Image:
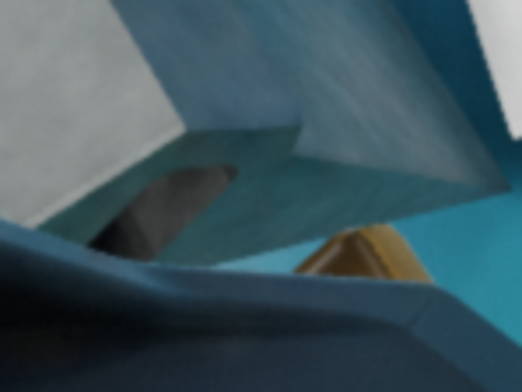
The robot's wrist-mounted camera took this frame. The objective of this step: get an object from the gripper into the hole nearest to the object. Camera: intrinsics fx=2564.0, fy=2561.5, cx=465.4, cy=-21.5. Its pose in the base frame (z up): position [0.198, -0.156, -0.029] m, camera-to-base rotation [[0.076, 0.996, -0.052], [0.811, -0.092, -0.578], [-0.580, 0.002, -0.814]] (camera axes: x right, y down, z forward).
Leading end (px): (320, 259)
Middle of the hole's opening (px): (149, 224)
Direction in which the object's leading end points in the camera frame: [-0.55, -0.78, 0.30]
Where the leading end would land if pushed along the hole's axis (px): (265, 168)
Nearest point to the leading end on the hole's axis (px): (203, 317)
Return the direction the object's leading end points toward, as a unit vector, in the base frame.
[-0.83, -0.55, 0.07]
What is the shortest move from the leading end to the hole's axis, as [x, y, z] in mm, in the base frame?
[3.0, -4.5, 6.8]
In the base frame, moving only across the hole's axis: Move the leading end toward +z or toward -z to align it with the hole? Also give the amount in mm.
6.8 mm +z
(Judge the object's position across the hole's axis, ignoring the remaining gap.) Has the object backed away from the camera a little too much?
Yes
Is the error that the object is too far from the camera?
Yes
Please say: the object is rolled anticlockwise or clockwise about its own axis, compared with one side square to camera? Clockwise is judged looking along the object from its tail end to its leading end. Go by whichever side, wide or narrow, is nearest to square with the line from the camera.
Anticlockwise
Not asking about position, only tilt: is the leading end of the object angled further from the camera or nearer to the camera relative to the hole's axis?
Nearer
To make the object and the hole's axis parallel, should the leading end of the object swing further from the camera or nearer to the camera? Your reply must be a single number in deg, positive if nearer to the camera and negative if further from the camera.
-4
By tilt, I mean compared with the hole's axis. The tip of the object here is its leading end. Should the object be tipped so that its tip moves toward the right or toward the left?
Its tip should move toward the right.
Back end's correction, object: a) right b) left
b
